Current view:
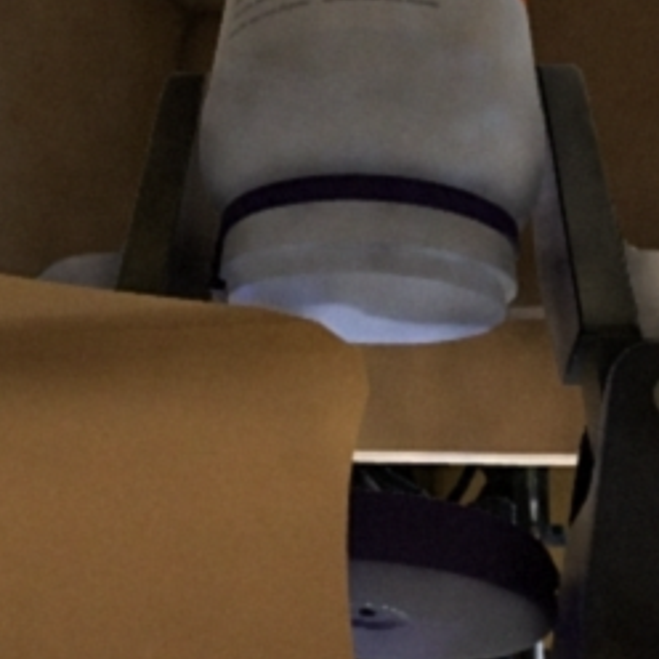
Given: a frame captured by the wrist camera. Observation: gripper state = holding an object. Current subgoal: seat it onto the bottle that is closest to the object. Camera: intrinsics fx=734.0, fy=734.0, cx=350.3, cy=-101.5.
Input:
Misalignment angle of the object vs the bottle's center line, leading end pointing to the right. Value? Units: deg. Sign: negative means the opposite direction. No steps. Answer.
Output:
0.4

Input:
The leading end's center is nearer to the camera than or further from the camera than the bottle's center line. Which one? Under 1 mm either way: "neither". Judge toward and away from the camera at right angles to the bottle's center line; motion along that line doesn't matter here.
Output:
Further

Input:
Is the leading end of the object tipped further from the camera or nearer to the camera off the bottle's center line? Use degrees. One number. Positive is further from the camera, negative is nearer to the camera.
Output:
13.4

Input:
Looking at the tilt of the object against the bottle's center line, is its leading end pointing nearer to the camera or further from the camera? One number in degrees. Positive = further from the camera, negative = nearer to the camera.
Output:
13.4
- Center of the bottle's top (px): x=366, y=314
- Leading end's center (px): x=365, y=556
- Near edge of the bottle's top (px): x=366, y=272
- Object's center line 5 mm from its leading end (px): x=363, y=619
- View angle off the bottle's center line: 77.2°
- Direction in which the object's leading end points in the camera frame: [0.06, -0.56, 0.82]
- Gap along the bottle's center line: 22.8 mm
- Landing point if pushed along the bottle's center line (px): x=372, y=320
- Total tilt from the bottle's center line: 13.4°
